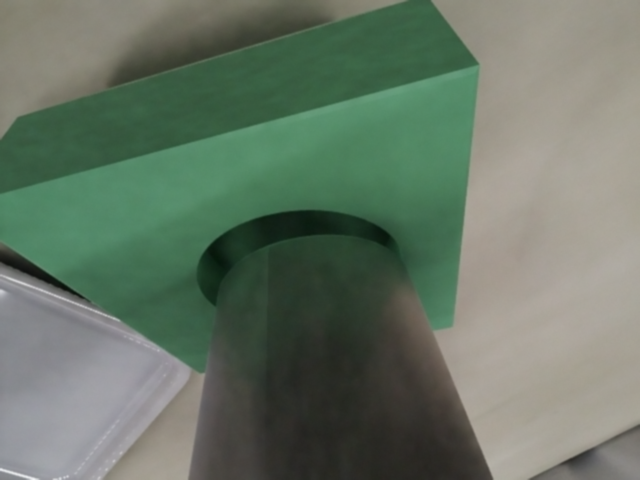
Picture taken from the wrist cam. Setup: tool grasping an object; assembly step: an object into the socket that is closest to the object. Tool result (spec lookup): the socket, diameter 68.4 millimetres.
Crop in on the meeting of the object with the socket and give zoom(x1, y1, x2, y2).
zoom(80, 80, 470, 470)
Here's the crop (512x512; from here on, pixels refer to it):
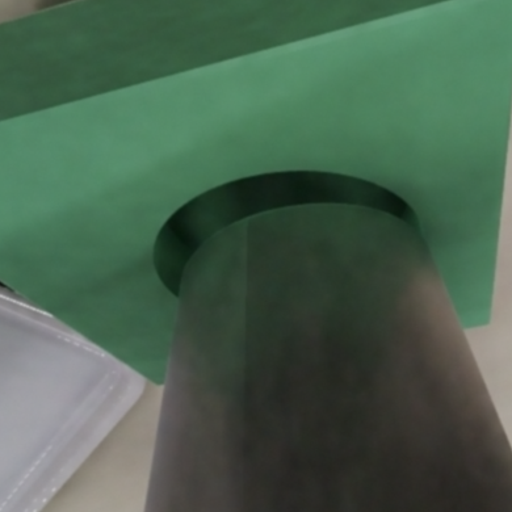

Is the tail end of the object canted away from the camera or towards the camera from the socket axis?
away

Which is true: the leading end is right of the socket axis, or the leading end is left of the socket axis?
right

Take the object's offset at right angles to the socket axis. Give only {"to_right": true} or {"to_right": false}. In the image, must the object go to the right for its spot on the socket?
{"to_right": false}

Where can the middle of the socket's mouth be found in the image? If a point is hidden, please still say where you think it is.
(292, 263)

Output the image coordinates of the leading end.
(307, 272)

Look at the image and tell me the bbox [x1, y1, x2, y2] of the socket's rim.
[153, 170, 424, 323]

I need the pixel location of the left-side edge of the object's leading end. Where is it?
(188, 285)

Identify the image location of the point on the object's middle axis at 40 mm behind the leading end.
(327, 442)

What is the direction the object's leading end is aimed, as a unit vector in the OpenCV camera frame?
[-0.11, -0.80, 0.59]

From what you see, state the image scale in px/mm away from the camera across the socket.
2.1

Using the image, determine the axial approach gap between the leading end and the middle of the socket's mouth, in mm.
3.1 mm

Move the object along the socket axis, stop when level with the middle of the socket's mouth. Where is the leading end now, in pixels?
(306, 261)
